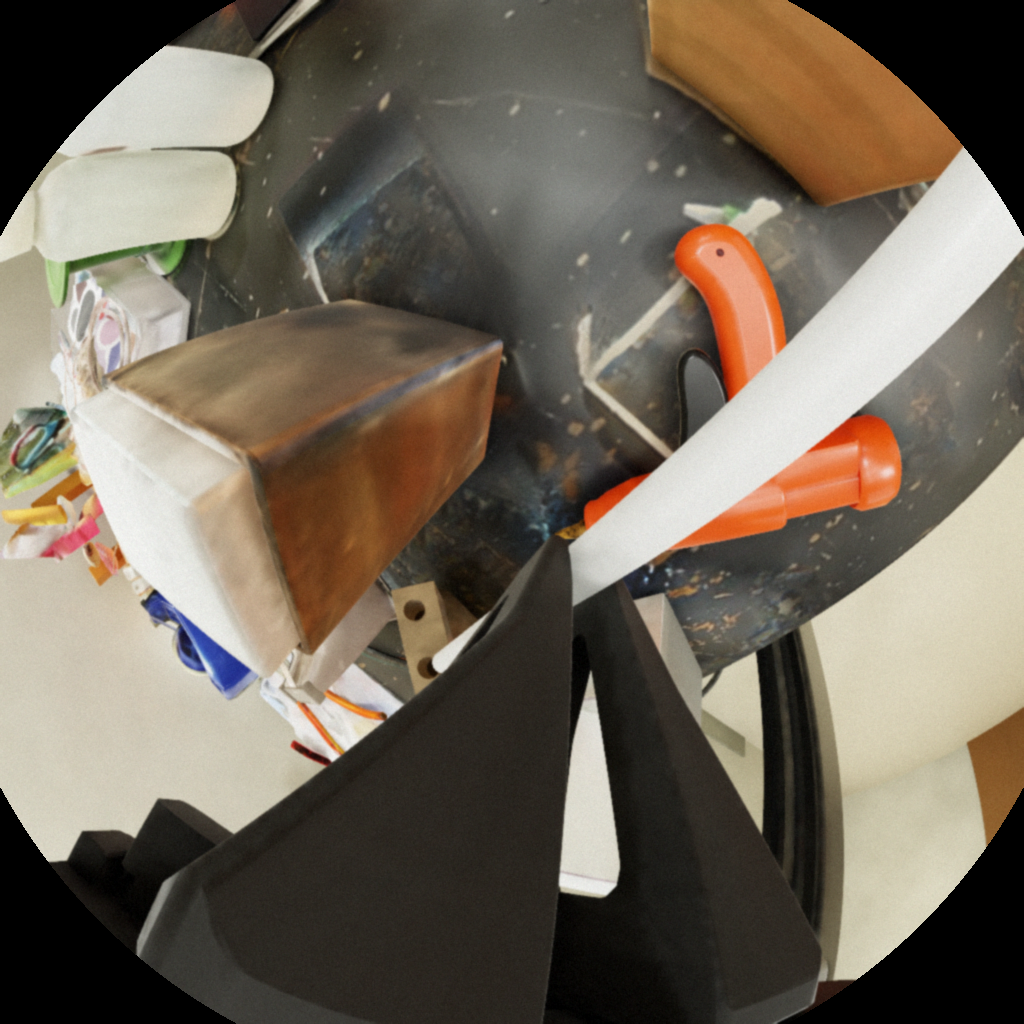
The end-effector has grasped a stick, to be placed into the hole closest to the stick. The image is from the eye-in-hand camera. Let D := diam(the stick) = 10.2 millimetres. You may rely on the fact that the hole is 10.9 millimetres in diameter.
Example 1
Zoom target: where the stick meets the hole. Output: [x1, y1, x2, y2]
[390, 600, 500, 710]
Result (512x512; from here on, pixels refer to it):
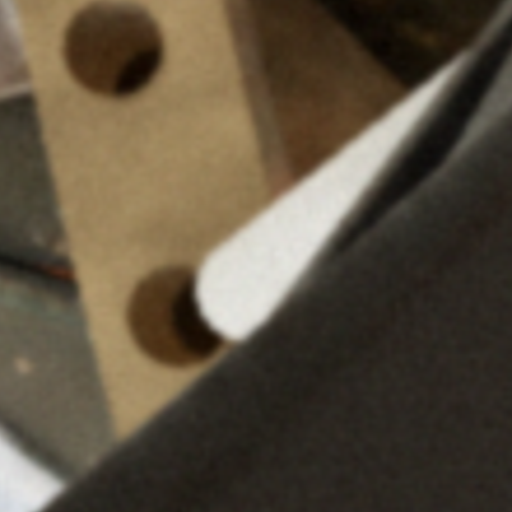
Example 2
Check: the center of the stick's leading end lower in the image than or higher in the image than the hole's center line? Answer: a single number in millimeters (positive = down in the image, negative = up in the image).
-3
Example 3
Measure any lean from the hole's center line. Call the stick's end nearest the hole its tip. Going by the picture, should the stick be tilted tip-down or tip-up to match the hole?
tip-up
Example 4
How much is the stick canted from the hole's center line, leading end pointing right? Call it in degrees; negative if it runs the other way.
-17
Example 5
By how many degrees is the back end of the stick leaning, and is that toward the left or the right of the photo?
17°, toward the right.
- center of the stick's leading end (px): (245, 292)
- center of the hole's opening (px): (178, 316)
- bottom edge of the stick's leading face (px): (245, 343)
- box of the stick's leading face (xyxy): [194, 241, 296, 343]
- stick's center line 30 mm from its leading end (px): (319, 245)
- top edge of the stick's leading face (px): (245, 241)
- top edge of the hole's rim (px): (180, 264)
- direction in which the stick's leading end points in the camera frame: [-0.37, 0.47, 0.80]
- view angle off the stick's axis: 15 degrees
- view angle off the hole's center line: 7 degrees
